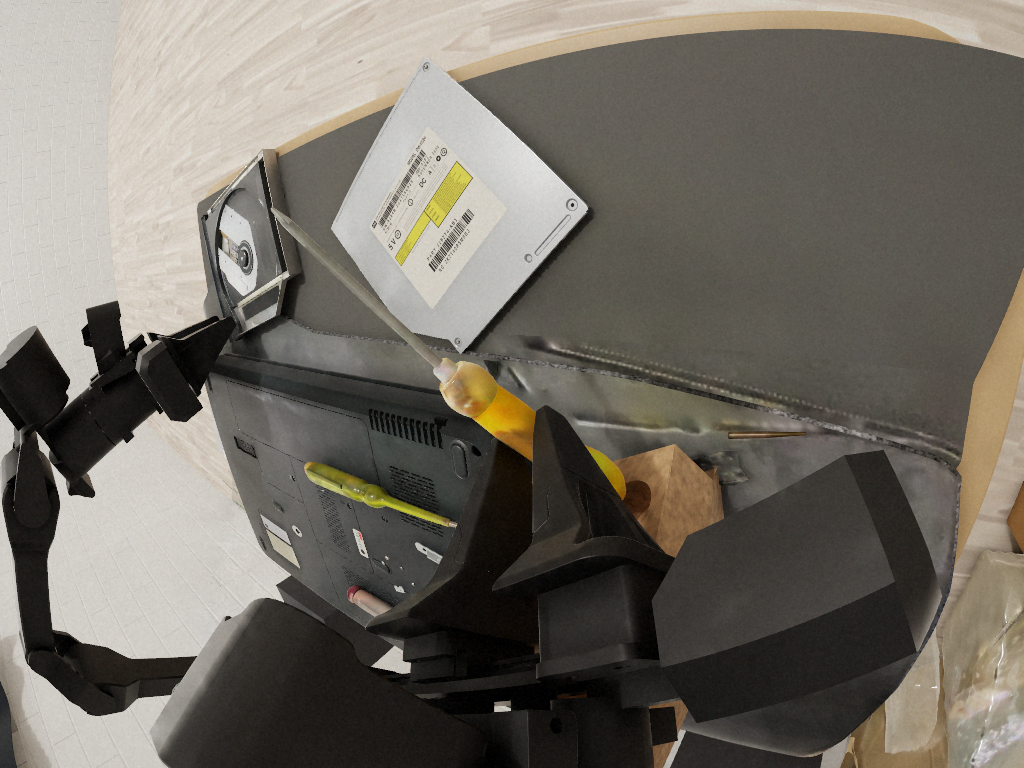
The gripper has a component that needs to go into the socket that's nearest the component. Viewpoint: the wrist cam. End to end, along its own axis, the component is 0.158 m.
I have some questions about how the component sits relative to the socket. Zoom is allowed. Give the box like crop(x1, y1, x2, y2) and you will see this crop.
crop(420, 310, 690, 580)
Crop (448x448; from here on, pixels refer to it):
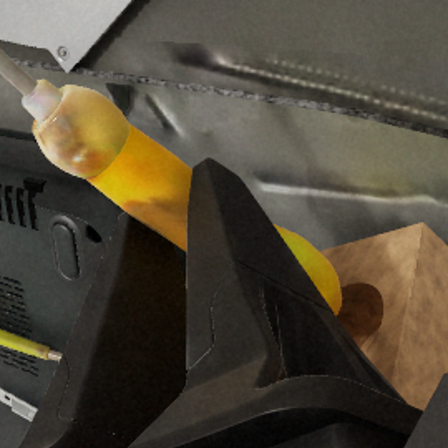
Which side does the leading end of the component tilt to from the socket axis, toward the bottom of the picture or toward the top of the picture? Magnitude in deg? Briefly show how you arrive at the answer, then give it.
Leading end at (322, 310)
50 mm back along its center line: (170, 192)
If it were straight, that would be at (169, 195)
The difference has a component of 3.5 px toward the top of the picture
At about 4.88 px/mm, that's 3.5 / 4.88 = 0.7 mm
Its back end leans asin(0.7 / 50) = 1° that way, so its leading end points toward the bottom of the picture
Answer: down, 1°
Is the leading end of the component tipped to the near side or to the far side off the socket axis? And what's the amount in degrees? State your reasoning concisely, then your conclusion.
If it were straight, the component would be seen about 51° from end-on
It's seen about 51° from end-on
Its back end leans 51 - 51 = 0°
Answer: 0°
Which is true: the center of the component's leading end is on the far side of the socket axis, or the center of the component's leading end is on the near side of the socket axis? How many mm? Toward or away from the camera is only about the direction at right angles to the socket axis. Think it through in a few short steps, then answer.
Leading end at (322, 310), socket at (342, 324)
Gap along the axis ≈ 2.0 mm
Pushed straight in, it lands at (328, 313)
Its miss has a component of 18.4 px to the far side
Scale that way ≈ 2.71 px/mm
Offset = 18.4 / 2.71 = 6.8 mm
Answer: far side, 6.8 mm
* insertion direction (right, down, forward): [0.73, 0.58, 0.35]
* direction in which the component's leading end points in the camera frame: [0.73, 0.59, 0.35]
